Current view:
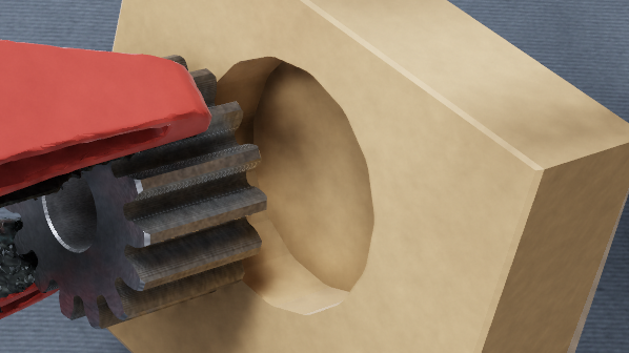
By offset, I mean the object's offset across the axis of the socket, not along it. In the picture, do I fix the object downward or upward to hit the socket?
Fix it downward in the picture.
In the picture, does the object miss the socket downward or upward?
It misses upward in the picture.
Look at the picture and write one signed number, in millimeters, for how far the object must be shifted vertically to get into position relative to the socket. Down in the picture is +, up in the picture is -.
+6.3 mm
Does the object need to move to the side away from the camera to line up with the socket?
No
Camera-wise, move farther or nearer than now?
Nearer
